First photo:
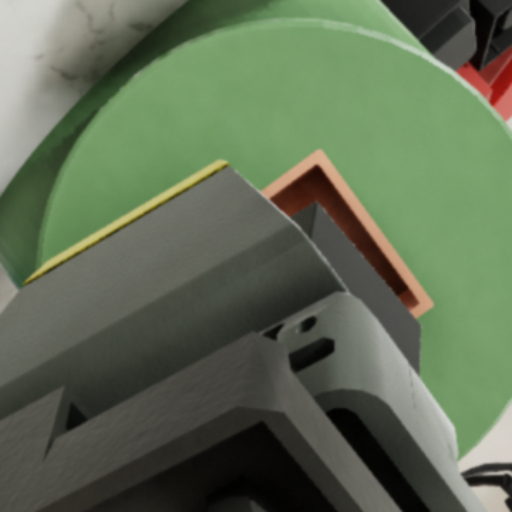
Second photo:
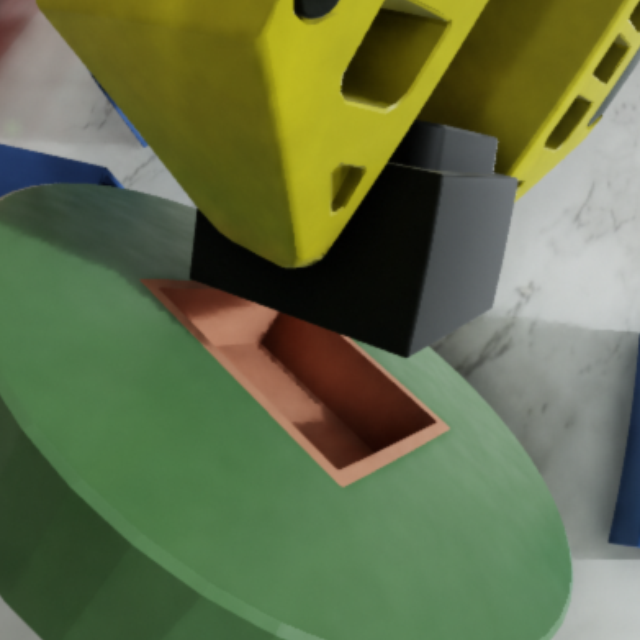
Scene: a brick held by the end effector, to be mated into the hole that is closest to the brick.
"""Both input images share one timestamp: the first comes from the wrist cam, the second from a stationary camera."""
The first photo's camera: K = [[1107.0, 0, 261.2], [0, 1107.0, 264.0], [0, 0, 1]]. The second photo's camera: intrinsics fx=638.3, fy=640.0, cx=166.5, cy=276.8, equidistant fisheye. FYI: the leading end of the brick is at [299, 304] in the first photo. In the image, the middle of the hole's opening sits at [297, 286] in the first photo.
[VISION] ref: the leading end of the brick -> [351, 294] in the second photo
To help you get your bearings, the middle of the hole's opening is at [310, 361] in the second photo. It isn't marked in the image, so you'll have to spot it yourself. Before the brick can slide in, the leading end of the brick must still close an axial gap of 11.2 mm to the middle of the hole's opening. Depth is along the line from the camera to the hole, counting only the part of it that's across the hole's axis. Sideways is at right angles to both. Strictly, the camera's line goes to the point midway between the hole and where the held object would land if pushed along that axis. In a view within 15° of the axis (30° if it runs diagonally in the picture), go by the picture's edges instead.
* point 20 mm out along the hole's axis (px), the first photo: [305, 318]
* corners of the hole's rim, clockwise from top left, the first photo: [172, 269], [317, 163], [420, 303], [278, 403]
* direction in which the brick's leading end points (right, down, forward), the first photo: [0.14, -0.56, 0.82]
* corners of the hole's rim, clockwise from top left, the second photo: [157, 287], [291, 292], [437, 422], [338, 470]
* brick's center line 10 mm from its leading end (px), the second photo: [364, 222]
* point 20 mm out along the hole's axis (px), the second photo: [388, 242]
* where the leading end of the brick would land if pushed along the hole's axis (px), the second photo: [308, 359]
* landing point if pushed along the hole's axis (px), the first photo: [295, 287]
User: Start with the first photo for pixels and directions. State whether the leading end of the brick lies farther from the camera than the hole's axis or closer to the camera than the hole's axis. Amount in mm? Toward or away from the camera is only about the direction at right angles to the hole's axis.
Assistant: farther, 0.1 mm
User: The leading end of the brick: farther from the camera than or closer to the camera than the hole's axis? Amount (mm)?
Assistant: farther, 0.1 mm
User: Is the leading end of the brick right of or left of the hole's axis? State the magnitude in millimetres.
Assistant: left, 0.4 mm
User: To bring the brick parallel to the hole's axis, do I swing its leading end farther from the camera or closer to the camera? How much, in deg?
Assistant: farther, 17.0 deg
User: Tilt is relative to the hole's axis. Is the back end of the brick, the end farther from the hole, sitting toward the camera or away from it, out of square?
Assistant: Away from it
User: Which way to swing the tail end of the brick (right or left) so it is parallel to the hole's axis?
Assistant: right
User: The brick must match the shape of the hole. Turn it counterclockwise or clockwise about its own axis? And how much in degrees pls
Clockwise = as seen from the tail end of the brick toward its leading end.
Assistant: clockwise, 1.2 deg
